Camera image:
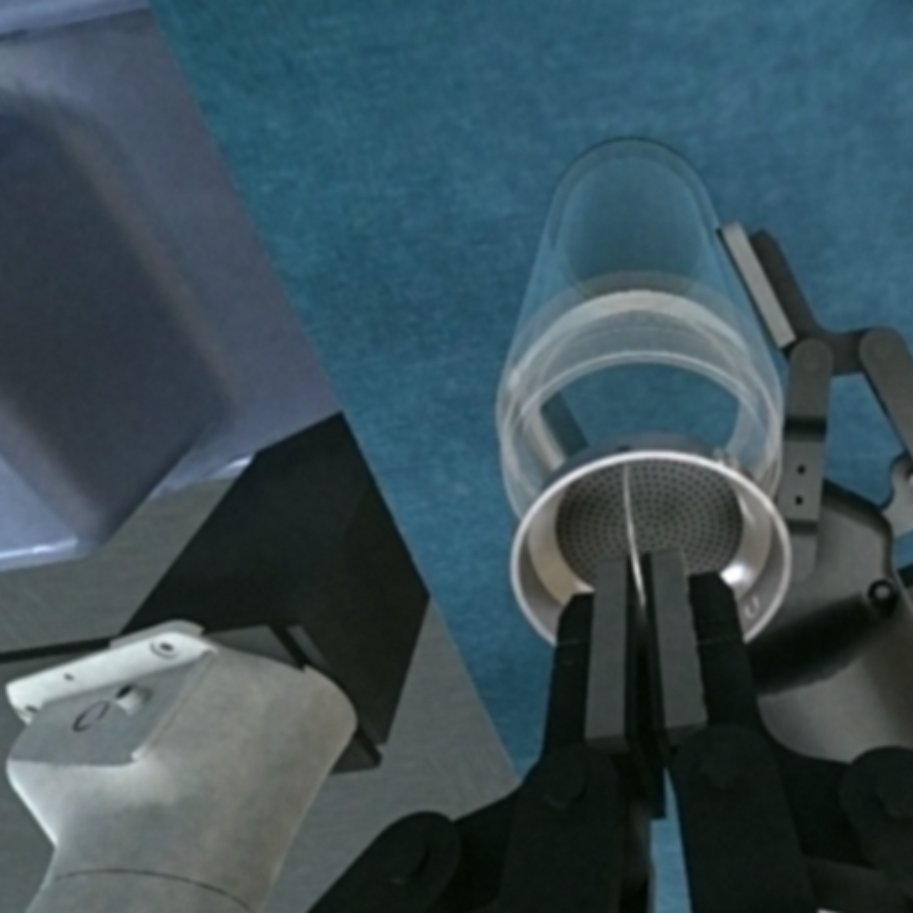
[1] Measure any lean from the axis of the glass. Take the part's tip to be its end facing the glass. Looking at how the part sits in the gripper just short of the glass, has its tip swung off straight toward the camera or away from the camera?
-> Its tip has swung 5° away from the camera.
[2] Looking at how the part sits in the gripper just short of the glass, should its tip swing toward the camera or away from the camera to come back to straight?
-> Its tip should swing 5° toward the camera.
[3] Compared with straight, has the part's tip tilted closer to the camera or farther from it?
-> Farther from the camera.
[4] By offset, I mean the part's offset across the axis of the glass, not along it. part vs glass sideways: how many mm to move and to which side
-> 0.9 mm, left
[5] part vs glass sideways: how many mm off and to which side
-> 0.9 mm, right
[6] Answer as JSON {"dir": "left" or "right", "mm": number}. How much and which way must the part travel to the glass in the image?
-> {"dir": "left", "mm": 0.9}
